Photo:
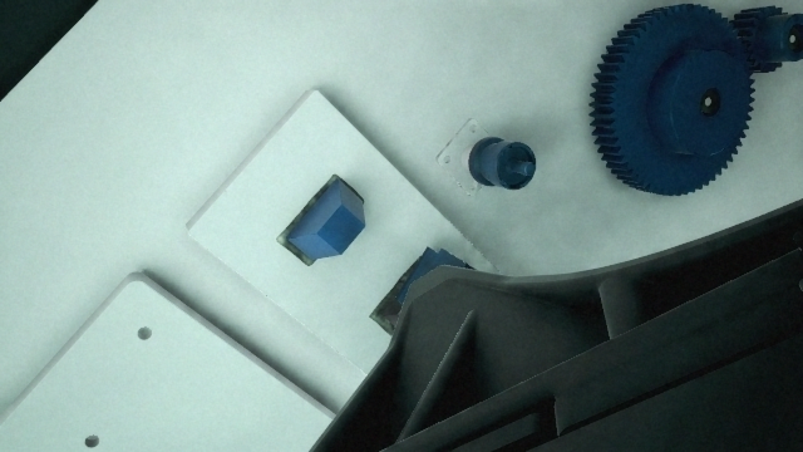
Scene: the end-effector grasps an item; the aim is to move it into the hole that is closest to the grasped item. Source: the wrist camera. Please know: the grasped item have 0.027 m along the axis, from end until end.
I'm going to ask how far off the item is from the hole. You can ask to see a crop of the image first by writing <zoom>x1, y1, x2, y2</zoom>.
<zoom>350, 190, 510, 350</zoom>
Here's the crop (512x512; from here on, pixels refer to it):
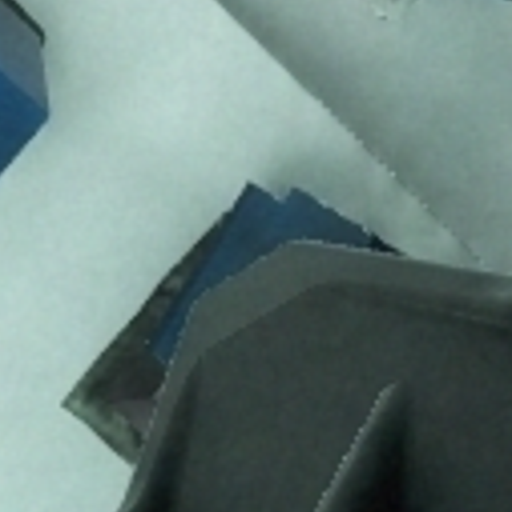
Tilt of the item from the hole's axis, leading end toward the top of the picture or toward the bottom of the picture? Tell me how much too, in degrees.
Up, 1.8 deg
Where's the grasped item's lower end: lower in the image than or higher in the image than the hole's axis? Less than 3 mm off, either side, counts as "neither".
Higher
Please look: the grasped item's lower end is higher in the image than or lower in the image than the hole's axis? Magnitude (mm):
Higher, 7 mm
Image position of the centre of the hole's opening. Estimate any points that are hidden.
(201, 351)
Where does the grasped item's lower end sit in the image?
(235, 285)
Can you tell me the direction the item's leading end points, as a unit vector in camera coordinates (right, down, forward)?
[-0.33, -0.22, 0.92]
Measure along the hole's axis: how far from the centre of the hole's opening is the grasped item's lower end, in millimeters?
3 mm
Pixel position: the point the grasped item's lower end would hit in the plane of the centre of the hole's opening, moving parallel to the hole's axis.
(221, 277)
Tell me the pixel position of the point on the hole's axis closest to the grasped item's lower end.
(214, 361)
